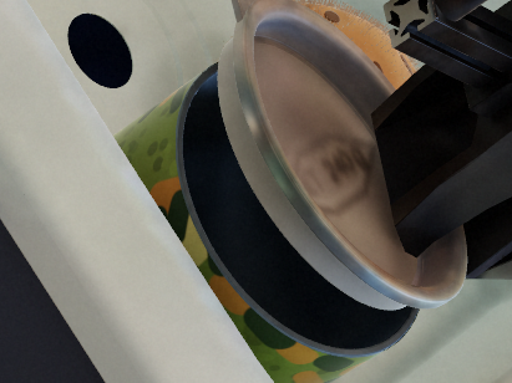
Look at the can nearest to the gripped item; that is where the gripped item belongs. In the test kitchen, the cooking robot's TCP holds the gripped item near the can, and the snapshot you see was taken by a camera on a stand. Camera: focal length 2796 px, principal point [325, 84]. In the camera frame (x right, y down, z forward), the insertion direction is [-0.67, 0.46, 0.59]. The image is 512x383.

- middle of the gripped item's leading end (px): [319, 171]
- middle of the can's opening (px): [305, 203]
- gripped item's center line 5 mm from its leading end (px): [339, 158]
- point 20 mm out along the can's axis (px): [377, 156]
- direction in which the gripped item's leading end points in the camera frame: [-0.76, 0.52, 0.39]
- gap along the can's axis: 9.5 mm
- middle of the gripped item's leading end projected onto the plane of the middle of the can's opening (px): [285, 193]
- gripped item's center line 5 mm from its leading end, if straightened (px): [337, 159]
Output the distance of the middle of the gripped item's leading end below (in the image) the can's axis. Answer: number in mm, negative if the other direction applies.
-3.5
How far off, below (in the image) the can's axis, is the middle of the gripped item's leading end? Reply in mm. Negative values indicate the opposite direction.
-3.5
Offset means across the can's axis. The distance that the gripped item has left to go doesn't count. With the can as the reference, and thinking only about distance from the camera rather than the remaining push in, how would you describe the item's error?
Closer to the camera than the target
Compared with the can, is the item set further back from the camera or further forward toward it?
Further forward
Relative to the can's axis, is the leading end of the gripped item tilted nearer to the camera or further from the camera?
nearer
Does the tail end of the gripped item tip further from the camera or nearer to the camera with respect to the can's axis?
further
